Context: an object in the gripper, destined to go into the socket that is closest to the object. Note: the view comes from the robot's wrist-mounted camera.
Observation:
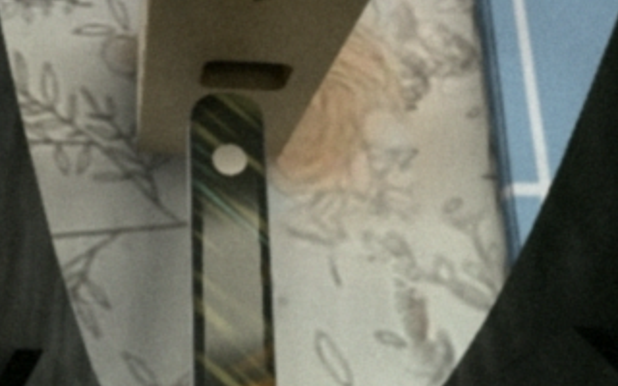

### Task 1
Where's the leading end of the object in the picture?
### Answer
[224, 102]

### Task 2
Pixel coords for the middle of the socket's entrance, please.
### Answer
[245, 76]

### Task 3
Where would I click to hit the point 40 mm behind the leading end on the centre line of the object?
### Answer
[231, 333]

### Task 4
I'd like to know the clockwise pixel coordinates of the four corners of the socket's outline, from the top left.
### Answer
[204, 59], [295, 64], [282, 91], [198, 87]

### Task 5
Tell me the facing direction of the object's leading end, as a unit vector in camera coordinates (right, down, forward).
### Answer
[-0.05, -0.92, 0.40]

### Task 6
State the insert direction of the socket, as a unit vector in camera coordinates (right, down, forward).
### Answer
[-0.03, -0.96, 0.27]

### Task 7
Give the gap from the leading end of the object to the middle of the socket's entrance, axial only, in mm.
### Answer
3.5 mm

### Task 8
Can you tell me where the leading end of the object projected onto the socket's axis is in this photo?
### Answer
[246, 95]

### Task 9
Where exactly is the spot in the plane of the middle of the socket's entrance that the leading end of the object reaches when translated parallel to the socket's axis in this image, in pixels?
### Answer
[224, 83]

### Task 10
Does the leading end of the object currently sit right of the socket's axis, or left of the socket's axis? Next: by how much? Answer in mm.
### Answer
Left, 3.6 mm

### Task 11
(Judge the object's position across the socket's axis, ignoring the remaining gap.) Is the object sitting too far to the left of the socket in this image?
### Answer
Yes

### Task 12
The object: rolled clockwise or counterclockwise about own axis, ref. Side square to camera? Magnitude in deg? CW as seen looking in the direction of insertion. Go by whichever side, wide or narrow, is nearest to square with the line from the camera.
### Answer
Clockwise, 7°

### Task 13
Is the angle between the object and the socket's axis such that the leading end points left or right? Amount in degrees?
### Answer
Left, 1°

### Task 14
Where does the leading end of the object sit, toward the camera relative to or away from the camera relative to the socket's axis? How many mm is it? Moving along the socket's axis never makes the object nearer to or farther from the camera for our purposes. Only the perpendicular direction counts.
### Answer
Away, 2.6 mm

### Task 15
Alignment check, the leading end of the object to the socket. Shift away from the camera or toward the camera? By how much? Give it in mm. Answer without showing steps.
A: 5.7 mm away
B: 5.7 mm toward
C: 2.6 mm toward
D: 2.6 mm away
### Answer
C

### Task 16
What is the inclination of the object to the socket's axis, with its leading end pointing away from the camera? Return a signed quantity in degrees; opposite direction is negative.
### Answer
8

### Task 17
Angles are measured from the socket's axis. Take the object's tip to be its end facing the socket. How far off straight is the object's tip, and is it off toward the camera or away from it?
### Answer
8°, away from the camera
